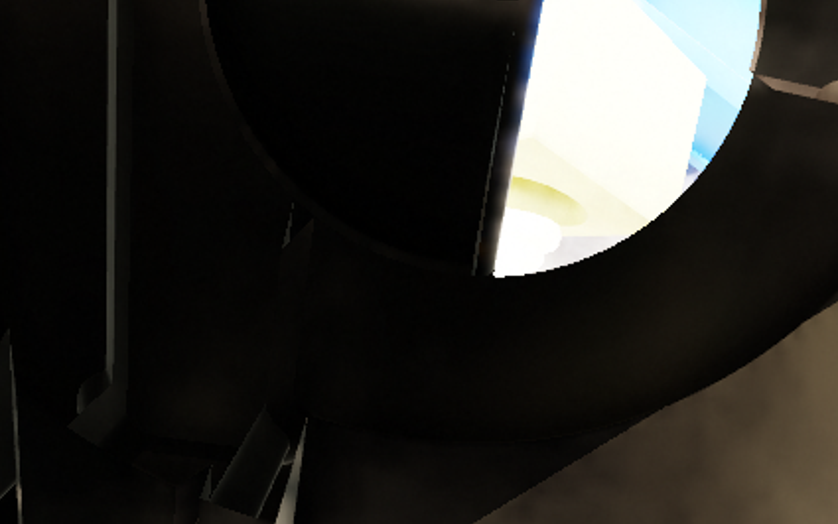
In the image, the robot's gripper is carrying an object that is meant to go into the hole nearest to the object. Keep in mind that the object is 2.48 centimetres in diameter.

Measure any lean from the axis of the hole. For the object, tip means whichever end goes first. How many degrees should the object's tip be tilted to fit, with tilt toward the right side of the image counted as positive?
10°
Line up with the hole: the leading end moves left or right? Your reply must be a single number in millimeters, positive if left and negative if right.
-3.6
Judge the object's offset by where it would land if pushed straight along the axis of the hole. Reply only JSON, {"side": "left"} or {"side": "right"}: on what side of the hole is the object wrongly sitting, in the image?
{"side": "left"}
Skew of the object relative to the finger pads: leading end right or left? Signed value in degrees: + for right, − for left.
0
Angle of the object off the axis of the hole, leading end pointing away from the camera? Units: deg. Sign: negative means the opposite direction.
-2
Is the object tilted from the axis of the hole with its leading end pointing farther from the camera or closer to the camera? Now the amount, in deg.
closer, 2 deg
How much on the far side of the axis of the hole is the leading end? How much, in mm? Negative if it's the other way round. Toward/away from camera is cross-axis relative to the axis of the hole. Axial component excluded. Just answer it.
0.4
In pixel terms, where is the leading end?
(509, 221)
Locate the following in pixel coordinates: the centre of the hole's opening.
(532, 202)
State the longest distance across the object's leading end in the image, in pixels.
104 px
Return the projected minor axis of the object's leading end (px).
25 px
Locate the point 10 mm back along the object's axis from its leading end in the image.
(502, 263)
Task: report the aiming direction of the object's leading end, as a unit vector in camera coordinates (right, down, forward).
[0.15, -0.93, 0.33]
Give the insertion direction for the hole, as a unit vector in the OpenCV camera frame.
[0.32, -0.87, 0.37]
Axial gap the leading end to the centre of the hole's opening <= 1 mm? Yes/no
no
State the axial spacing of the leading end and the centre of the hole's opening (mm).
6.3 mm
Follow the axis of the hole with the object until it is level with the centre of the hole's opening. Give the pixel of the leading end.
(518, 197)
